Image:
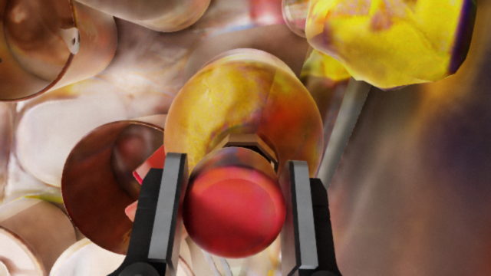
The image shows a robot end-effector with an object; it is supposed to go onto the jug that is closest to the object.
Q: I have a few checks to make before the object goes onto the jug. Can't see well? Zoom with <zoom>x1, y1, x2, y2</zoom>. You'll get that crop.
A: <zoom>170, 80, 330, 240</zoom>
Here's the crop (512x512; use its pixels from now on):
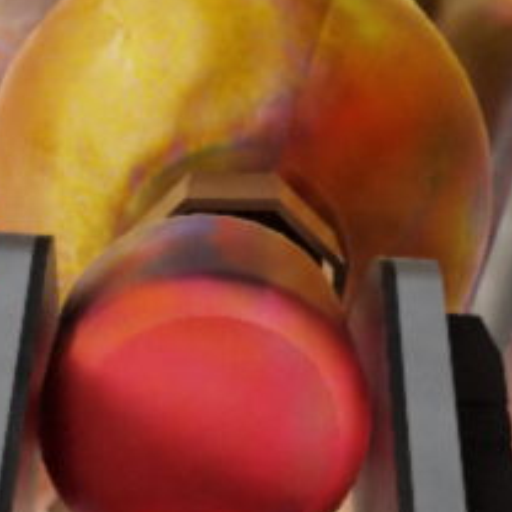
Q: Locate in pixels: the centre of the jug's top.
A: (231, 307)
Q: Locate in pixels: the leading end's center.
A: (202, 349)
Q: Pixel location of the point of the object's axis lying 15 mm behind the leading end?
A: (206, 406)
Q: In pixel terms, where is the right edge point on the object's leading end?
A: (346, 353)
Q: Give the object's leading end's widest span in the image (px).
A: 290
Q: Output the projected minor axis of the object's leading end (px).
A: 263
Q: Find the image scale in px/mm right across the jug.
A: 8.0
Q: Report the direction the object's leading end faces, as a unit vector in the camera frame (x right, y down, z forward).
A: [-0.06, -0.29, 0.96]
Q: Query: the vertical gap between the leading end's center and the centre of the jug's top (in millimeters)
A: 4.1
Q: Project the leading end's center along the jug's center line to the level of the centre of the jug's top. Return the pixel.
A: (203, 337)
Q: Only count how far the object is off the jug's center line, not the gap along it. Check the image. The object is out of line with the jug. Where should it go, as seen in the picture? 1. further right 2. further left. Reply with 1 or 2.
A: 1
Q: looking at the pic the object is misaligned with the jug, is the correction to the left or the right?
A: to the right
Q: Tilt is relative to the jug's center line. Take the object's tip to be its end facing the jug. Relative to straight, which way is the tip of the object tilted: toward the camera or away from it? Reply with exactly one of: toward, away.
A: toward
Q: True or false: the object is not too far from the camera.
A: False
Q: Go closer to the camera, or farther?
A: Closer.
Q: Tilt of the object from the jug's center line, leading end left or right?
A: Left
